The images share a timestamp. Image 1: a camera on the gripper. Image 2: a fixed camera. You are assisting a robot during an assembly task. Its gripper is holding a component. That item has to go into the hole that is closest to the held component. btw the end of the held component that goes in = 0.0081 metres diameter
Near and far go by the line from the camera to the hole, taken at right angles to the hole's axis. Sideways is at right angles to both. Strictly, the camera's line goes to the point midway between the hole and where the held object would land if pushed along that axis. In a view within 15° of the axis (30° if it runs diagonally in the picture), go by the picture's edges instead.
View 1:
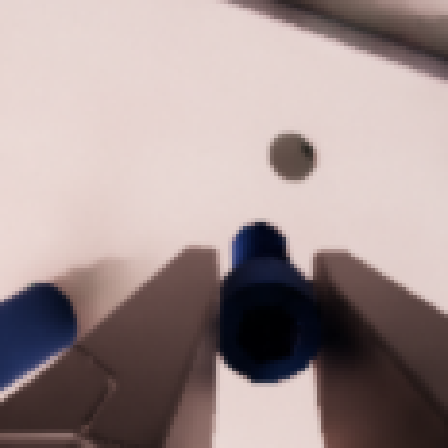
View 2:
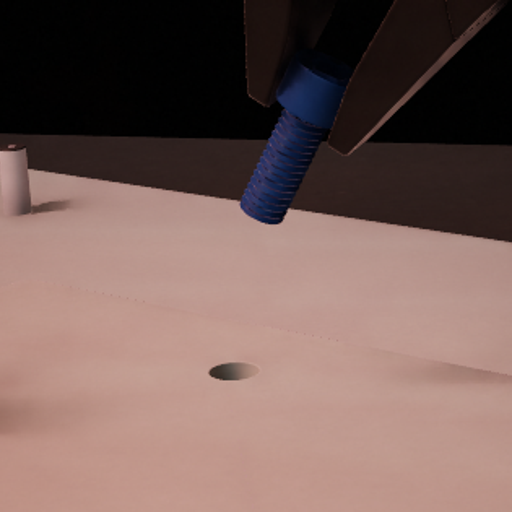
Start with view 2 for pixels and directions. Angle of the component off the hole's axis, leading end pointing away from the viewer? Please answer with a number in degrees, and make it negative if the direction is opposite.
12

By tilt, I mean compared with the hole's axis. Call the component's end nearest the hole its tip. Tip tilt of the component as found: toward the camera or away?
As found, the tip is tilted 12° away from the camera.

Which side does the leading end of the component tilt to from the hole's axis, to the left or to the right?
Left

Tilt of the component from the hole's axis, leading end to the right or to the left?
Left

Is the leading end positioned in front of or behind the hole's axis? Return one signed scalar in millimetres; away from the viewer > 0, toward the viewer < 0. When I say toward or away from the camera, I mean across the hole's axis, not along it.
-8.3

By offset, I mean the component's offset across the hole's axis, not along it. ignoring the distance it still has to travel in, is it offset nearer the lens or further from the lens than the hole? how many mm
nearer the lens, 8.3 mm

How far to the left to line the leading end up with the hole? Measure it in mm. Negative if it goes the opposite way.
6.2
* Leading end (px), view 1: [258, 246]
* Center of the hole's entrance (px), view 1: [291, 157]
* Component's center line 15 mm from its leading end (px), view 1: [263, 287]
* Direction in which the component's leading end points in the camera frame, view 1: [0.02, -0.18, 0.98]
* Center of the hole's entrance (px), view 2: [234, 370]
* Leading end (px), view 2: [261, 211]
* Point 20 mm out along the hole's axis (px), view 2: [228, 265]
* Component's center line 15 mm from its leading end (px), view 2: [296, 137]
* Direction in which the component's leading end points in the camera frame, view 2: [-0.42, 0.80, 0.43]
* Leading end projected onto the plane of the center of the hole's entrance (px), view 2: [269, 385]
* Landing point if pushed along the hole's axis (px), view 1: [337, 192]

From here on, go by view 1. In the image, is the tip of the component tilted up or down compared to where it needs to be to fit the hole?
up

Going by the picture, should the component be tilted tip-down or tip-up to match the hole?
tip-down
